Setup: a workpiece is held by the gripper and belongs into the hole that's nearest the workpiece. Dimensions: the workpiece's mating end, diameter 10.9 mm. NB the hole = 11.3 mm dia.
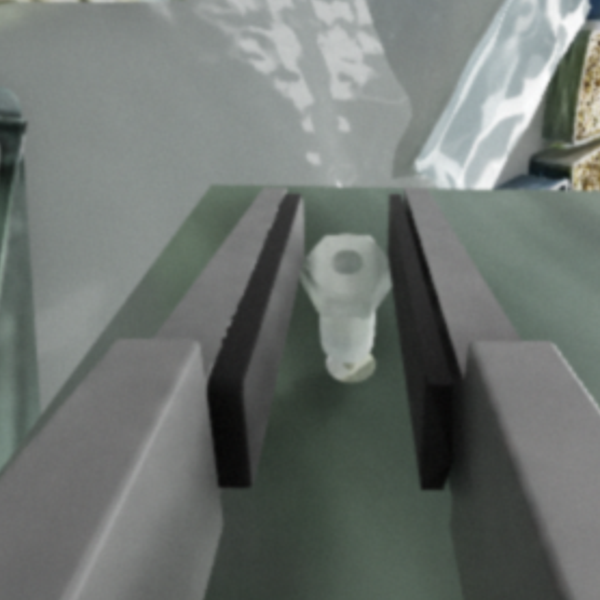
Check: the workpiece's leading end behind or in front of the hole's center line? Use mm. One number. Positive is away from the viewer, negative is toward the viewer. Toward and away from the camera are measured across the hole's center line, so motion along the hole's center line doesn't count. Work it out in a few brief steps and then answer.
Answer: Leading end at [347, 340], hole at [351, 362]
Gap along the axis ≈ 10.2 mm
Pushed straight in, it lands at [347, 375]
Its miss has a component of 13.5 px toward the viewer
Scale that way ≈ 3.61 px/mm
Offset = 13.5 / 3.61 = 3.7 mm
Final answer: -3.7
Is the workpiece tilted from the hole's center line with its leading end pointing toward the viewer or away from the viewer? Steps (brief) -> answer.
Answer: If it were straight, the workpiece would be seen about 45° from end-on
It's seen about 31° from end-on
Its back end leans 45 - 31 = 14° toward the viewer, so its leading end points away from the viewer
Final answer: away
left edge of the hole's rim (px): [326, 361]
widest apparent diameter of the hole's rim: 50 px
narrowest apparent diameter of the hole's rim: 39 px
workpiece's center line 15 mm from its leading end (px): [347, 296]
